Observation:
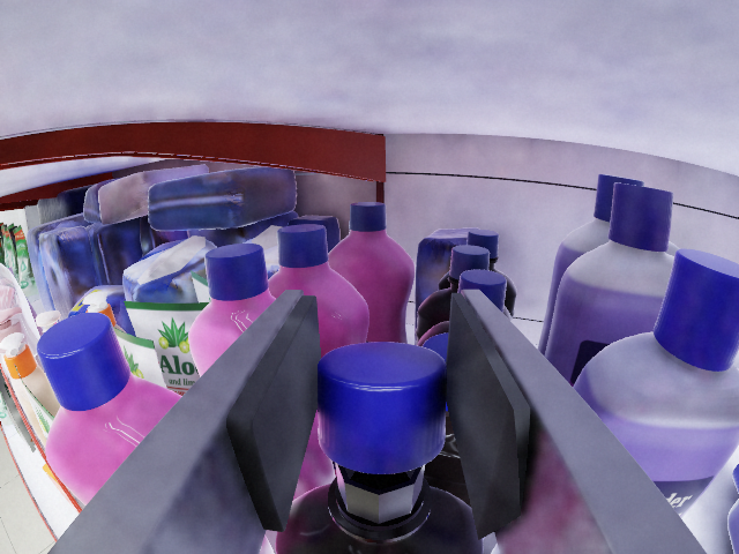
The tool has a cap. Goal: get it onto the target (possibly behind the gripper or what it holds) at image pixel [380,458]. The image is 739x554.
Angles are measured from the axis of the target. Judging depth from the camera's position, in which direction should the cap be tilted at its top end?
Toward the camera's position

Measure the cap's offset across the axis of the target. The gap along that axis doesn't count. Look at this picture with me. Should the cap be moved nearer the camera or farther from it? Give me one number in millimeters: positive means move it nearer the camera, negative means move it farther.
-3.0 mm

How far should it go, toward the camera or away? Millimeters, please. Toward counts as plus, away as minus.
-3.0 mm
